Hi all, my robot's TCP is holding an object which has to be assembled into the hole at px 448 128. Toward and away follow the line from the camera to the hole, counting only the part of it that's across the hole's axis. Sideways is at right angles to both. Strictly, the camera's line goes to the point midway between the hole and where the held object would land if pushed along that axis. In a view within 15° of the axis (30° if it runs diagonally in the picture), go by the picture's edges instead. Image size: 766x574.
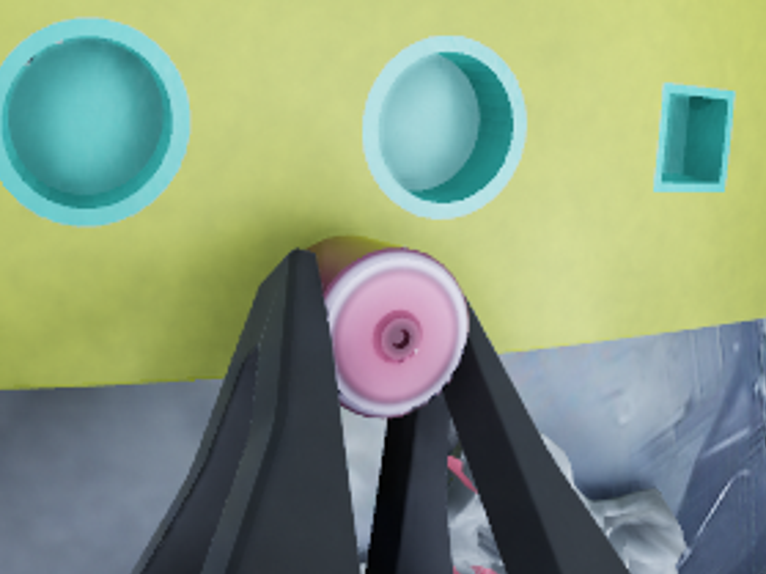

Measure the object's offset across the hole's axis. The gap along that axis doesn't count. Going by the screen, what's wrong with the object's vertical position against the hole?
It's low
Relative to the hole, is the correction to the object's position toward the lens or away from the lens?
Away from the lens
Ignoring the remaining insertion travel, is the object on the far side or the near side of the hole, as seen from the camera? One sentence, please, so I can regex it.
It is on the near side.
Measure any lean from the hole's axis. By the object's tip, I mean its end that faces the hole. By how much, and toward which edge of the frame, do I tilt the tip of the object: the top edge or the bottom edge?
7.4° toward the top edge
